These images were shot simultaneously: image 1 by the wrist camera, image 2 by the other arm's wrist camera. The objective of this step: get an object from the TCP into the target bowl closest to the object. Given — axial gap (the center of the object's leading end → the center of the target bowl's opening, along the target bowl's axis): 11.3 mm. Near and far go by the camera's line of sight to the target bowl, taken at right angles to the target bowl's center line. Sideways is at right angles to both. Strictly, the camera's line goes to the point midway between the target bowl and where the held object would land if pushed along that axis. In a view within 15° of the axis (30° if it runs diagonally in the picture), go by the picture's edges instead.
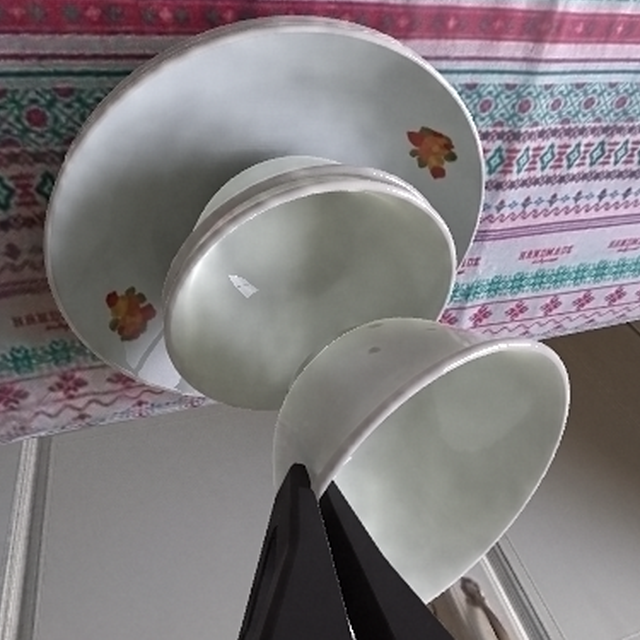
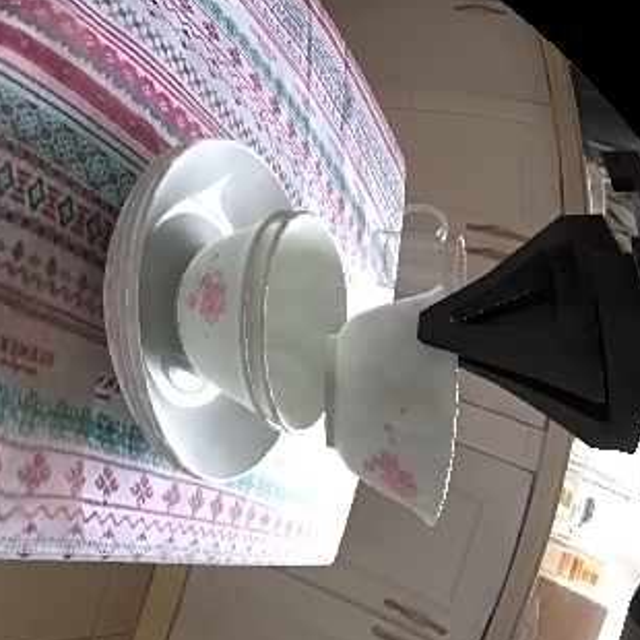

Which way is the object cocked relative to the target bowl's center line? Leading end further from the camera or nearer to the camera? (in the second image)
Nearer
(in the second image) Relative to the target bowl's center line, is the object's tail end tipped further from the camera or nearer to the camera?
Further
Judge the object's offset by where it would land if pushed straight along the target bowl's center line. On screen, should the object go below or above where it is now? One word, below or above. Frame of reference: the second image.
above
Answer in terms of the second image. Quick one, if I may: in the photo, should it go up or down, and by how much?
Up, 30 mm
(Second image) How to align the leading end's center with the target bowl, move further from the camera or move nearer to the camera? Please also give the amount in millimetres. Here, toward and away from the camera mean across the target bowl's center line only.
Nearer, 1 mm
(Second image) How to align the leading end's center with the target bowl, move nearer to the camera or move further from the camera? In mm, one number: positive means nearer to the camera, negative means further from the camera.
1
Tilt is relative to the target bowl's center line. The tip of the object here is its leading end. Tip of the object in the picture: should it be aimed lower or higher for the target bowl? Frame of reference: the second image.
higher
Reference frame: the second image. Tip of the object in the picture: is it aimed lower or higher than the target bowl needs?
lower
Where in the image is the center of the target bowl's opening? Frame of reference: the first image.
(320, 314)
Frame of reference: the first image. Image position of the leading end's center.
(347, 385)
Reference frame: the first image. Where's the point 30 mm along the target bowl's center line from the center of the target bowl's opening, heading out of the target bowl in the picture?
(349, 380)
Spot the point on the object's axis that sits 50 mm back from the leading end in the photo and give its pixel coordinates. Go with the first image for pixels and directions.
(436, 487)
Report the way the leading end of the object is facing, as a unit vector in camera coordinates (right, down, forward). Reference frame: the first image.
[-0.49, -0.39, 0.78]
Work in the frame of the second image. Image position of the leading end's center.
(330, 391)
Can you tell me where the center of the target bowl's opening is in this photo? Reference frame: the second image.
(312, 325)
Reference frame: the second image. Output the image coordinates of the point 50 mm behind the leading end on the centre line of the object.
(434, 404)
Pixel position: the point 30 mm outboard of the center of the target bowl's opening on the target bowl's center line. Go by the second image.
(373, 335)
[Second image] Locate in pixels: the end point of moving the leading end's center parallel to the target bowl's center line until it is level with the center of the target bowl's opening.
(308, 386)
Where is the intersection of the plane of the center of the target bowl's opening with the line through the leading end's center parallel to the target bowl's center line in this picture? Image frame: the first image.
(337, 362)
